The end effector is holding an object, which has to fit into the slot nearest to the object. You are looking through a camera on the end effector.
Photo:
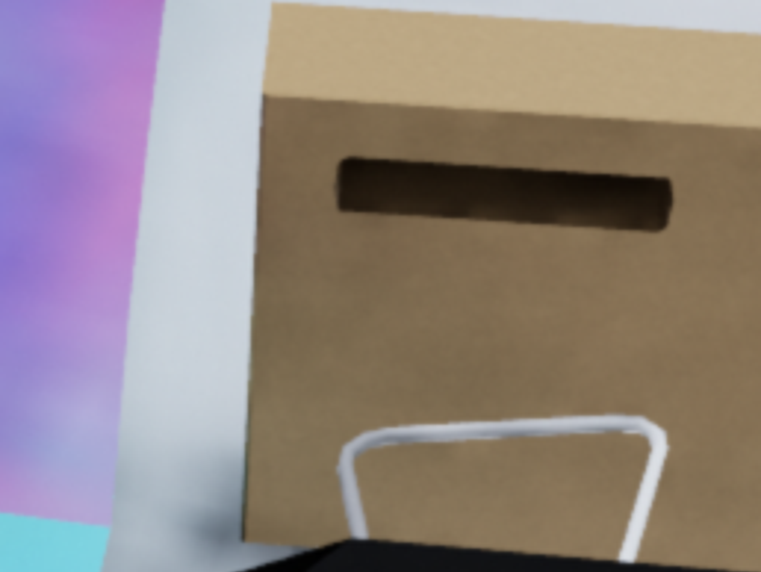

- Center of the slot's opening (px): [503, 194]
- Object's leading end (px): [503, 424]
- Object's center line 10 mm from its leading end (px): [500, 483]
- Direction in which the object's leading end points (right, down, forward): [0.06, -0.51, 0.86]
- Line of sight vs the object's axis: 33.7°
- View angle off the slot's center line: 32.1°
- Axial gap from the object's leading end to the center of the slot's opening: 51.0 mm
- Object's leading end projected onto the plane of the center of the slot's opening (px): [503, 151]
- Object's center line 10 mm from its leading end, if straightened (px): [503, 486]
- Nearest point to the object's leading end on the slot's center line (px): [502, 471]
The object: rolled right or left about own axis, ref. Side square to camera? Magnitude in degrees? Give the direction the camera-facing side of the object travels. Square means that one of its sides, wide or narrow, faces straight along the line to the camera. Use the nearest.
Left, 6.7°
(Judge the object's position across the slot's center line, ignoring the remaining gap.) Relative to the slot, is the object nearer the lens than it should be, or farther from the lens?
Nearer
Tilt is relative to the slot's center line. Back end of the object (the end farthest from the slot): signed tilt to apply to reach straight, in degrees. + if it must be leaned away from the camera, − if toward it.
2.2°
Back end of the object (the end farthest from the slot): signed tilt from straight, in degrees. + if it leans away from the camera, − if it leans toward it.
-2.2°
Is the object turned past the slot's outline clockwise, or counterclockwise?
counterclockwise
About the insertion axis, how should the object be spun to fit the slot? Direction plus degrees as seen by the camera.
CW 9.4°
